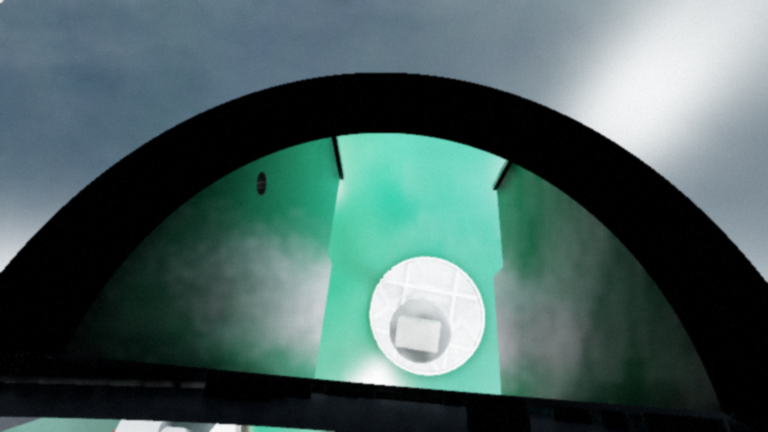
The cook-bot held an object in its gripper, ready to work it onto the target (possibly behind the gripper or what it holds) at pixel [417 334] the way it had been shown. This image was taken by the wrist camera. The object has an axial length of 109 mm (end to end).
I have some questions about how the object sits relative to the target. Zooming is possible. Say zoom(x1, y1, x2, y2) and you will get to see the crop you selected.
zoom(240, 152, 520, 432)
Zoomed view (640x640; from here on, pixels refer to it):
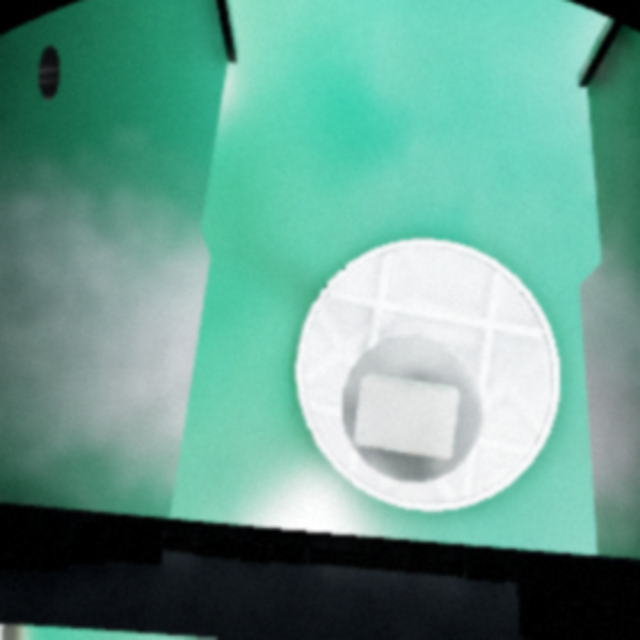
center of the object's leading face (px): (387, 408)
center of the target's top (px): (405, 417)
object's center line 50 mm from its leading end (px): (426, 317)
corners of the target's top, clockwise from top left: (361, 373), (461, 391), (452, 463), (350, 443)
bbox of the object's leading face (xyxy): [149, 255, 615, 591]
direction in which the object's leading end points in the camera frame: [0.00, 0.46, 0.89]

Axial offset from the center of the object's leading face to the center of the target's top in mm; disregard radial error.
Hard to tell from nearly end-on: about 21 to 38 mm. A look from the side would settle it.
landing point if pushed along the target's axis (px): (394, 388)
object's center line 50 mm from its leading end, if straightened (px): (364, 473)

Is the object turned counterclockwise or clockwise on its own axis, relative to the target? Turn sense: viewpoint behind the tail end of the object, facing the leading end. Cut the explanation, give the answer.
counterclockwise

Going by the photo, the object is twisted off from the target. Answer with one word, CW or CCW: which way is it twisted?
CCW

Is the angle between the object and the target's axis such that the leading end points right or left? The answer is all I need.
left

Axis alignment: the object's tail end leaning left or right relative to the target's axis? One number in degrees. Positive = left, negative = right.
-6

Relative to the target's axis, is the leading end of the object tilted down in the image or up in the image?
down

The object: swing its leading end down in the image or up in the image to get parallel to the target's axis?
up

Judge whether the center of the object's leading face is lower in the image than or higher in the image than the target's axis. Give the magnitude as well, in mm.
higher, 5.1 mm

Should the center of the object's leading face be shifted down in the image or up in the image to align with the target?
down
